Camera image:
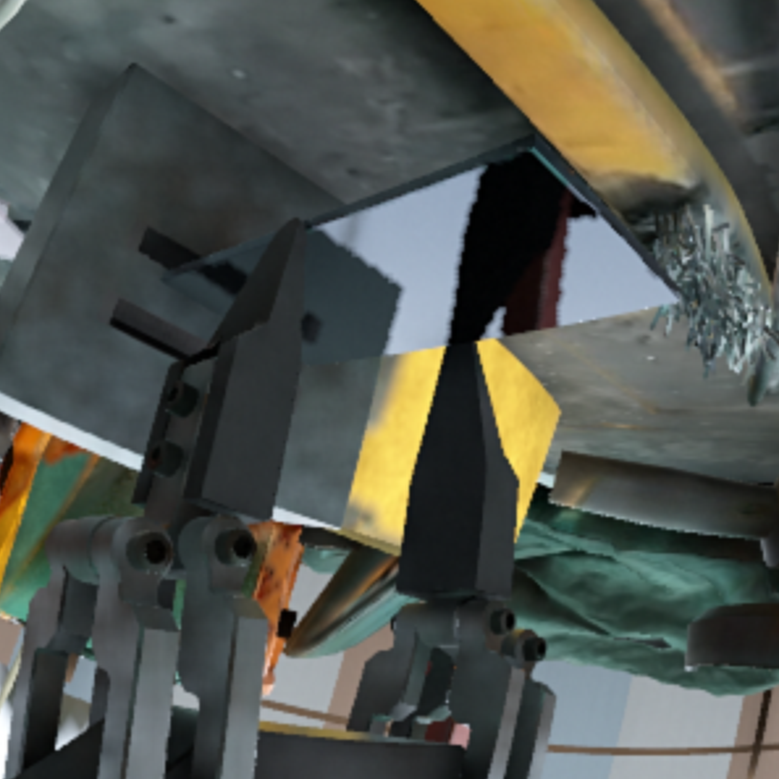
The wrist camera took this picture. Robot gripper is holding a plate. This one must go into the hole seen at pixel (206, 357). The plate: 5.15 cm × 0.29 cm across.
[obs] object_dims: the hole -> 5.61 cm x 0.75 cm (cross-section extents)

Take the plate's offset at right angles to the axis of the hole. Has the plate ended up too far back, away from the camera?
Yes
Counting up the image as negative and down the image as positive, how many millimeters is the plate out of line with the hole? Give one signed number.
-7 mm
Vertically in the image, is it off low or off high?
High
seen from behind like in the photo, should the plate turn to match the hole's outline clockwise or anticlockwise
anticlockwise
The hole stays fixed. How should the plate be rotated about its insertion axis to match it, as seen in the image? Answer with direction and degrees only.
counterclockwise 2 degrees
